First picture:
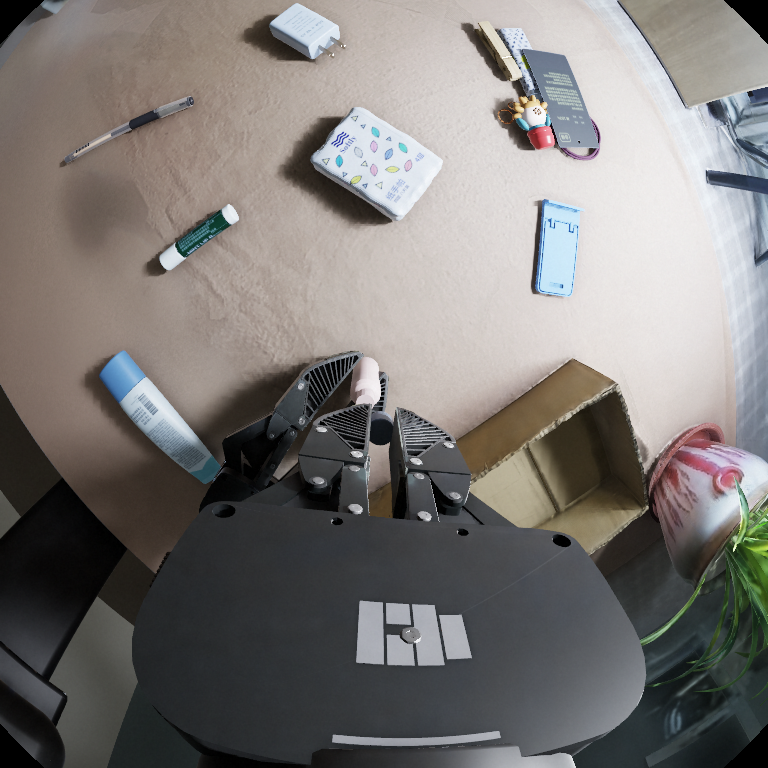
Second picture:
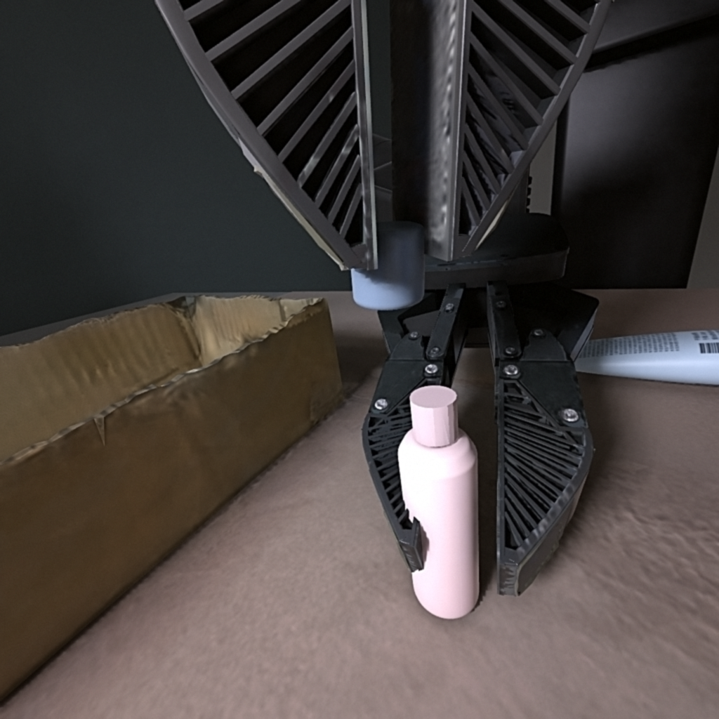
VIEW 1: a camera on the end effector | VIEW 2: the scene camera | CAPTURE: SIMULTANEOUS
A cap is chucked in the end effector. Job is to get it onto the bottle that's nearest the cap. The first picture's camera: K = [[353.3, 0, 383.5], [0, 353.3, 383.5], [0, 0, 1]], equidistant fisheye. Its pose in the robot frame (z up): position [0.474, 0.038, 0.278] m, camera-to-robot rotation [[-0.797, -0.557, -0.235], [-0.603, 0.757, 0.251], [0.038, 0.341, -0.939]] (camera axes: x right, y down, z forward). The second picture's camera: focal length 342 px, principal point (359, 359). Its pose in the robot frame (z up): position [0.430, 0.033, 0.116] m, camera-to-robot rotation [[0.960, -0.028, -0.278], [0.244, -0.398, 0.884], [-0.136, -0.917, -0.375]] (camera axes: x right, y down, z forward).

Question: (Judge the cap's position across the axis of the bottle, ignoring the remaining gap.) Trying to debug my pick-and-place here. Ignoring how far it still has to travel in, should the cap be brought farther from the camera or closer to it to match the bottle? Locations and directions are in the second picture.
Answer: Farther
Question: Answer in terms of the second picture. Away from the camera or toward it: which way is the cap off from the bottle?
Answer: toward
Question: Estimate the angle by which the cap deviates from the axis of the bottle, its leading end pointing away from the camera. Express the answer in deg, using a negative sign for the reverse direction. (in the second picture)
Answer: 6
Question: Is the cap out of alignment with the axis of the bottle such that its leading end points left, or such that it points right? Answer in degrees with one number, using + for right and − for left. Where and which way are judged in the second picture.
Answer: -4
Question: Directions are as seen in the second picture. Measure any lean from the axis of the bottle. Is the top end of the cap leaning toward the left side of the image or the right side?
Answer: Right side
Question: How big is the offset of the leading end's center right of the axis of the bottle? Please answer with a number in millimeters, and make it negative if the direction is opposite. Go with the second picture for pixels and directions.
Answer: -8
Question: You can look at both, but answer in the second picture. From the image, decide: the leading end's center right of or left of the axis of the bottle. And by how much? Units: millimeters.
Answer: Left, 8 mm
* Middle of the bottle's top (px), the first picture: (365, 403)
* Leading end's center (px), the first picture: (380, 423)
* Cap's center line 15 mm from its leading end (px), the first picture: (380, 432)
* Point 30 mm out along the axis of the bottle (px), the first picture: (364, 424)
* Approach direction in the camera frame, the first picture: [-0.04, -0.34, 0.94]
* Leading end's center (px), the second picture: (388, 299)
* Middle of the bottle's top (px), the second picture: (432, 396)
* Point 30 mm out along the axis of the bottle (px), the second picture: (425, 274)
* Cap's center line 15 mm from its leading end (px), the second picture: (386, 225)
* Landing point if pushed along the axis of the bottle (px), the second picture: (399, 403)
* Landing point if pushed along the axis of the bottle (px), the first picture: (378, 405)
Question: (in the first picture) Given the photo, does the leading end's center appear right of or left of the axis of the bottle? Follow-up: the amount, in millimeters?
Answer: Right, 9 mm
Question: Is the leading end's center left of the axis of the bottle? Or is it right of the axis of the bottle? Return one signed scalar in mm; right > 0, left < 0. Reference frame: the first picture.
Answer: 9
